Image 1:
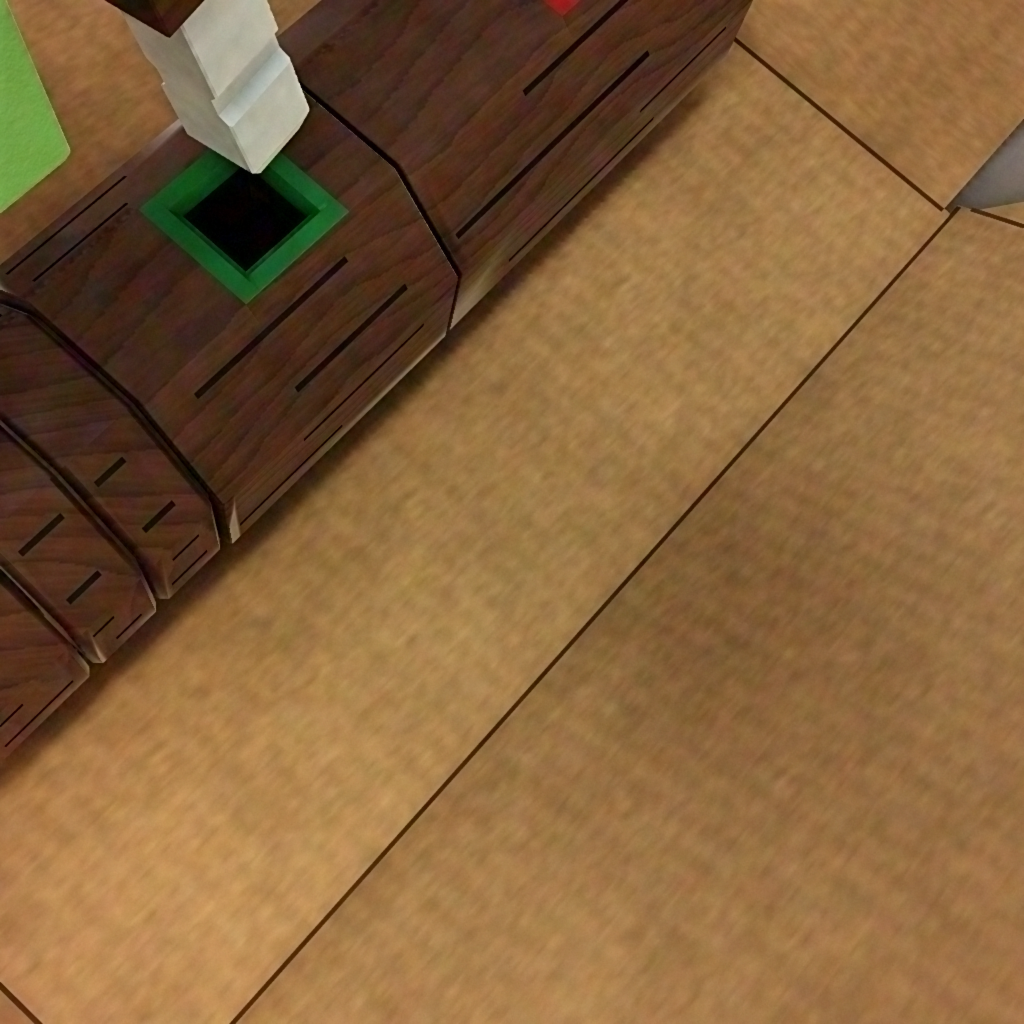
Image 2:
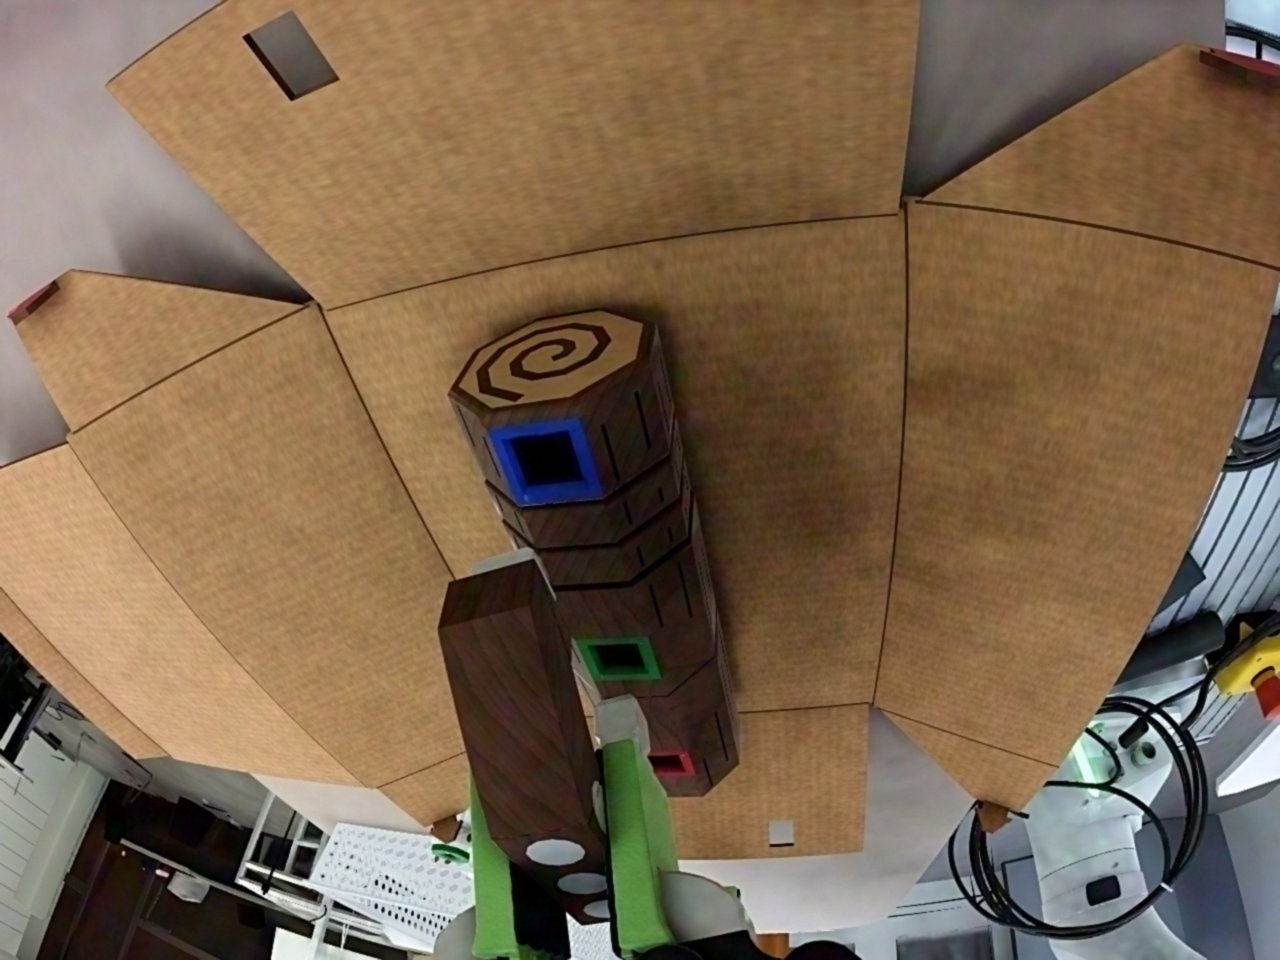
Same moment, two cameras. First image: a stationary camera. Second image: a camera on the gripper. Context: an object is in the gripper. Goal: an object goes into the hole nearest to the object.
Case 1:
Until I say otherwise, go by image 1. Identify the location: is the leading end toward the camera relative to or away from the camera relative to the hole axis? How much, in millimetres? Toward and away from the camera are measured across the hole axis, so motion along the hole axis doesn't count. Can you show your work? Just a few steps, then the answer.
Image 1: leading end at [255, 137], hole at [244, 210]
Image 2: leading end at [620, 706], hole at [619, 659]
Let g be the gap along the axis, d the offset away from image 1's camera, and s the offset to the right in image 1
s ≈ 2.2 mm
In image 1 it looks 9.6 mm out along the axis: 0.51 g + 0.86 d - 0.01 s = 9.6
In image 2 it looks 13.0 mm out along the axis: 0.83 g + 0.23 d + 0.51 s = 13.0
Solving: g = 13.4 mm, d = 3.2 mm
So: 3.2 mm away
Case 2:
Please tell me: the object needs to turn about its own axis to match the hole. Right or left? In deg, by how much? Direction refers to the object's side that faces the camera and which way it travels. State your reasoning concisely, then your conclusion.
Across its leading end, its midline runs from [232, 164] to [279, 110]
Matched to the hole, that would run from [229, 162] to [281, 112]
So it's rolled about 5° right
So: 5 degrees left
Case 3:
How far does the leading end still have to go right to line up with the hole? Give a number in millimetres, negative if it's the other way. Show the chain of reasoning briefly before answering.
Leading end at [255, 137], hole at [244, 210]
Gap along the axis ≈ 13.4 mm
Pushed straight in, it lands at [258, 190]
Its miss has a component of 15.5 px right
Scale that way ≈ 7.07 px/mm
Offset = 15.5 / 7.07 = 2.2 mm
So: -2.2
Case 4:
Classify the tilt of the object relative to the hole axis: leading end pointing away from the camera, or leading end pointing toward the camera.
Toward
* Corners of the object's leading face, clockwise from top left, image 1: [251, 94], [307, 127], [260, 181], [204, 147]
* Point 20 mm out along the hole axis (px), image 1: [238, 130]
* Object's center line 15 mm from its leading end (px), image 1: [221, 64]
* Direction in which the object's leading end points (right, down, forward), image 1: [0.10, 0.34, 0.94]
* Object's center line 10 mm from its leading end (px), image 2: [622, 733]
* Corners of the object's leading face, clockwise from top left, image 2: [597, 699], [632, 690], [642, 712], [608, 720]
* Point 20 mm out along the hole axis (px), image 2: [610, 719]
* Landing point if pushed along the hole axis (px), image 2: [625, 667]
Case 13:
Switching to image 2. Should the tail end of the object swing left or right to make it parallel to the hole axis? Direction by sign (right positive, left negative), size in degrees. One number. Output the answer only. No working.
-9
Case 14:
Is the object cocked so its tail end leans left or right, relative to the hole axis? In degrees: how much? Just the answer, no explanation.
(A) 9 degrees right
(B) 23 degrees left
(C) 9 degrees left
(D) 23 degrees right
A
